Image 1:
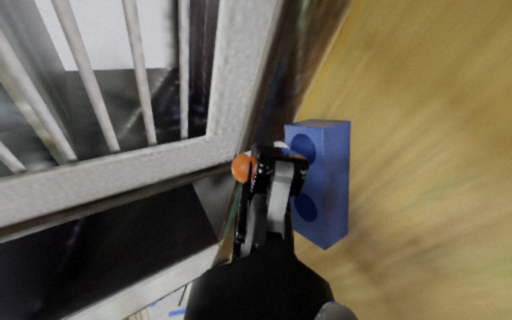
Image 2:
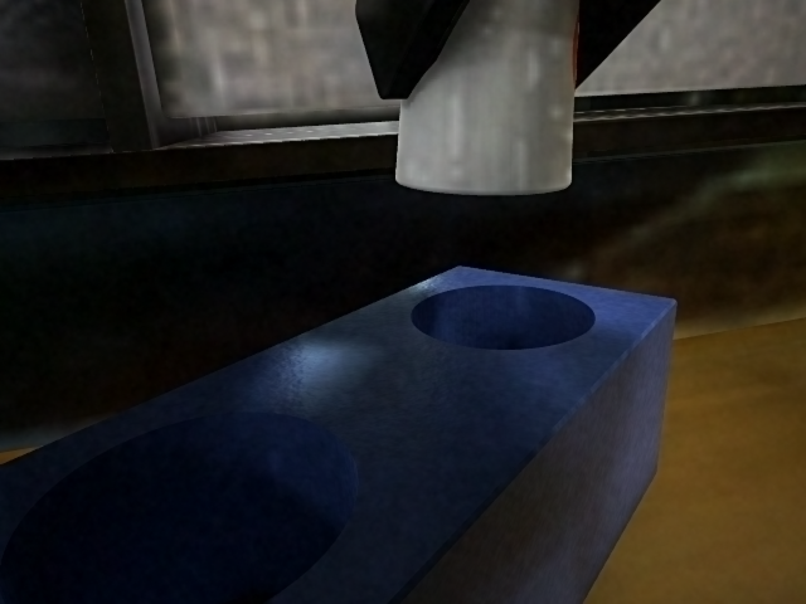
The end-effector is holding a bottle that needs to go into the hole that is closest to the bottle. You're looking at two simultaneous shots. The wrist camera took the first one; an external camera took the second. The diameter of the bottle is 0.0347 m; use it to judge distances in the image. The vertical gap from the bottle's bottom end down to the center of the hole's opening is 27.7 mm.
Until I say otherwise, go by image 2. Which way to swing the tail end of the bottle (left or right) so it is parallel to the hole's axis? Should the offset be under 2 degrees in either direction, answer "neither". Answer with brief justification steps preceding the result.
Leading end at [481, 182]
30 mm back along its center line: [490, 16]
If it were straight, that would be at [480, 17]
The difference has a component of 9.5 px right
At about 5.53 px/mm, that's 9.5 / 5.53 = 1.7 mm
Its tail end leans asin(1.7 / 30) = 3° that way, so its leading end points left
=> left
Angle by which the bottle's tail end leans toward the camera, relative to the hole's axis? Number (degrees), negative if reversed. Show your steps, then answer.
If it were straight, the bottle would be seen about 83° from end-on
It's seen about 82° from end-on
Its tail end leans 83 - 82 = 1° toward the camera, so its leading end points away from the camera
=> 1
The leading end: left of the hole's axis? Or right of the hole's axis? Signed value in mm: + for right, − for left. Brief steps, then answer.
Leading end at [481, 182], hole at [500, 312]
Gap along the axis ≈ 27.7 mm
Pushed straight in, it lands at [481, 310]
Its miss has a component of 18.5 px left
Scale that way ≈ 4.65 px/mm
Offset = 18.5 / 4.65 = 4.0 mm
=> -4.0
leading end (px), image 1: [281, 156]
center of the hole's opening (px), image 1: [302, 150]
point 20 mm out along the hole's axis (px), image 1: [289, 154]
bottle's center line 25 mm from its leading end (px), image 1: [263, 162]
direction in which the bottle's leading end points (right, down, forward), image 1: [0.80, -0.24, 0.55]
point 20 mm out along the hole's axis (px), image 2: [501, 220]
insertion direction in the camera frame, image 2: [0.05, 0.94, 0.33]
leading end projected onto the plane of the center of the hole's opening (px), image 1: [300, 151]
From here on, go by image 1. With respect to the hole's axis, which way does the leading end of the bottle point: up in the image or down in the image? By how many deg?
0 degrees
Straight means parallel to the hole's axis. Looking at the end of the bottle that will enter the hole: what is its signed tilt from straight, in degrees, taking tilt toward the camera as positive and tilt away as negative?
-3°
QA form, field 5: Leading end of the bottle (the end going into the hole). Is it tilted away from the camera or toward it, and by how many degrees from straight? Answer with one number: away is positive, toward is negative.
3°
